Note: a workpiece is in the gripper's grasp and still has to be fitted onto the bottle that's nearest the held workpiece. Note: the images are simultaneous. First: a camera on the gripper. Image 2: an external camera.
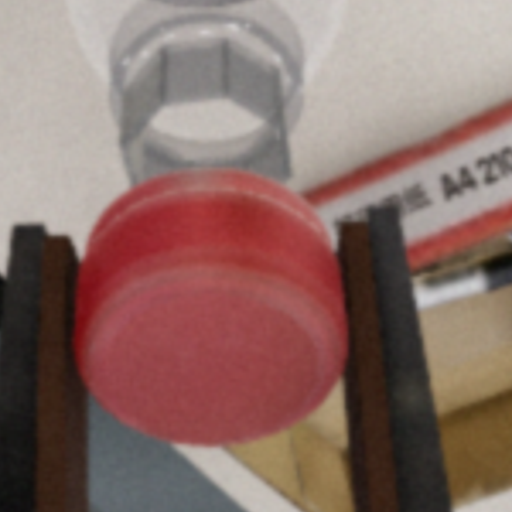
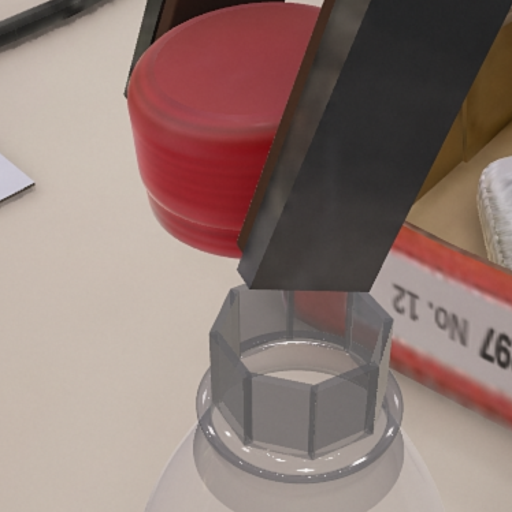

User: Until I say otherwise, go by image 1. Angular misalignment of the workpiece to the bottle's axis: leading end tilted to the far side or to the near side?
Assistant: Far side
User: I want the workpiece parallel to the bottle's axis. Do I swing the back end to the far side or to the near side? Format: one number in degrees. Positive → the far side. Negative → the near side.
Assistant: +6
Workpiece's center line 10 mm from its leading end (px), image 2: (262,115)
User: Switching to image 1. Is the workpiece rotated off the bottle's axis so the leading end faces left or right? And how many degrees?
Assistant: 0°
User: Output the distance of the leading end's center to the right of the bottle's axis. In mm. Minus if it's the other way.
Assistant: 0
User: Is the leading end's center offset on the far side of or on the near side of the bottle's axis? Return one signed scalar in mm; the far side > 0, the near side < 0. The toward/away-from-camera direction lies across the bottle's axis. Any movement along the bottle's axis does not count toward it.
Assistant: -5
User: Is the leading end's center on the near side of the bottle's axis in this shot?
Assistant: Yes
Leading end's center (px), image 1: (209,268)
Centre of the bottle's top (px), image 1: (206,161)
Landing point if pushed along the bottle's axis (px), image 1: (208,135)
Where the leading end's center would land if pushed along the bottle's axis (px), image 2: (270,333)
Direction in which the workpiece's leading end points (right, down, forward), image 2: [0.09, 0.72, 0.69]
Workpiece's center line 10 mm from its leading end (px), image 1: (210,322)
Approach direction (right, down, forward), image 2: [-0.01, 0.74, 0.67]
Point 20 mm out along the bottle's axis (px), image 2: (306,216)
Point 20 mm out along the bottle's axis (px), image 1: (207,256)
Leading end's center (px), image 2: (270,180)
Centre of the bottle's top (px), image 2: (302,326)
